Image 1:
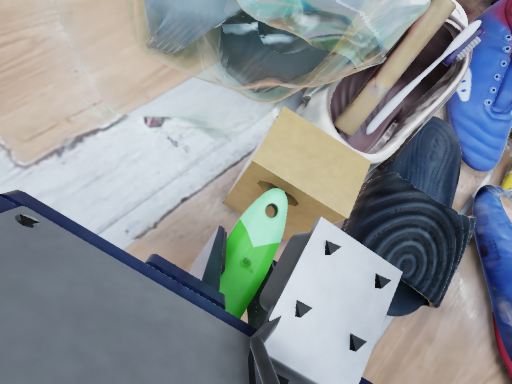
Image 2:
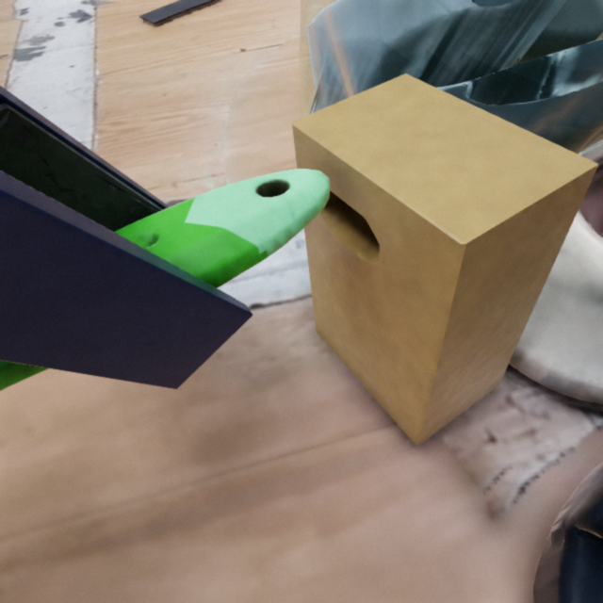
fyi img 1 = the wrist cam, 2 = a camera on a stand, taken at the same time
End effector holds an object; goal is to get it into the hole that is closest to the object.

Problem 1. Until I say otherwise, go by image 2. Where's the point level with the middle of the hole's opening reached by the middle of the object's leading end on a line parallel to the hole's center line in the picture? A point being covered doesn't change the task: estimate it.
[340, 173]
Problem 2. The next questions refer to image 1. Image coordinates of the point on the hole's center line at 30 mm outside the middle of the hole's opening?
[257, 233]
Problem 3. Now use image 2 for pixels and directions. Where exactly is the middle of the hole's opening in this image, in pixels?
[346, 226]
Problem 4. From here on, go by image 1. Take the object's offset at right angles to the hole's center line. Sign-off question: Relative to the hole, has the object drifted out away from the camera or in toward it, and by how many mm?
In toward the camera, 17.2 mm
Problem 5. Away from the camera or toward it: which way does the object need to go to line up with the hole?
away
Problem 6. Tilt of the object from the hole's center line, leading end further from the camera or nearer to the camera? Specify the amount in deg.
0 degrees
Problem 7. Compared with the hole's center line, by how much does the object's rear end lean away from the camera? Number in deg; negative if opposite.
0
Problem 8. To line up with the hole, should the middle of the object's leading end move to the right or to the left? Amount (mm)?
0.4 mm left
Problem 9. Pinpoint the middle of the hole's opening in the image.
[278, 193]
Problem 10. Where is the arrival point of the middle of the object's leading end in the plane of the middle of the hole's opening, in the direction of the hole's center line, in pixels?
[283, 183]
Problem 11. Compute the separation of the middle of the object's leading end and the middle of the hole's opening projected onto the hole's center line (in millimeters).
4.8
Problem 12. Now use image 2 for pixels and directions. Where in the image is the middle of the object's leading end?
[325, 180]
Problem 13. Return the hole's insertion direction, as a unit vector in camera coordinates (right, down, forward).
[0.83, -0.47, 0.30]
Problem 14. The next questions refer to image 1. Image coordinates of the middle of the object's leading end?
[280, 190]
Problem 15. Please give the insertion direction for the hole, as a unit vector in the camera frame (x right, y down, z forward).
[0.45, -0.81, 0.37]
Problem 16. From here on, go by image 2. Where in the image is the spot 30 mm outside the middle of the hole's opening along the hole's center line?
[259, 272]
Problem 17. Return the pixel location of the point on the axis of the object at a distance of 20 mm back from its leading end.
[261, 211]
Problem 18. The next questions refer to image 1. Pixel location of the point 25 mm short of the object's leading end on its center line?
[261, 226]
